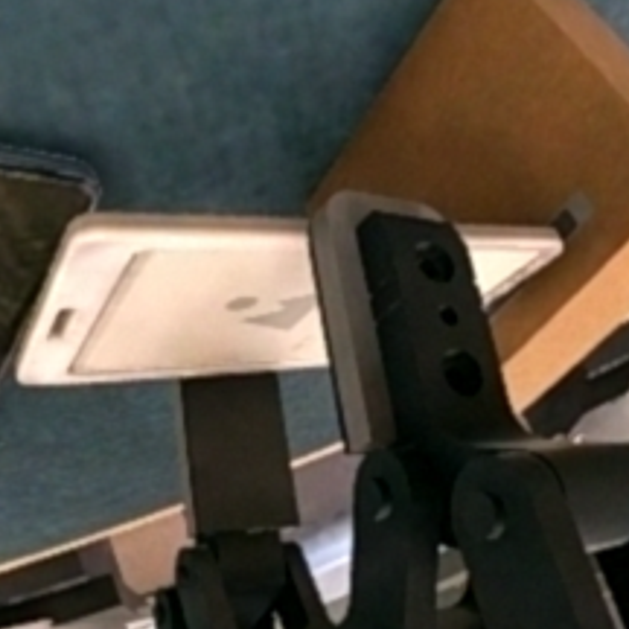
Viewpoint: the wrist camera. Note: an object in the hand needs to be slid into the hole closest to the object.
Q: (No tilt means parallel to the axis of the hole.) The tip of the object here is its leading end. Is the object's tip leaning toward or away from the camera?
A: It's leaning toward the camera.
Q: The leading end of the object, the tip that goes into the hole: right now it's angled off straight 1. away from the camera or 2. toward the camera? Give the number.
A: 2
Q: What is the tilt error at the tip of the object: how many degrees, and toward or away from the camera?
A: 4° toward the camera
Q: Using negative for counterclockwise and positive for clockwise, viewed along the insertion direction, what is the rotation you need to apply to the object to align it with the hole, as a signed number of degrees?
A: -12°
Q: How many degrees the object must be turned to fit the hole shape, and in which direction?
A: 12° counterclockwise
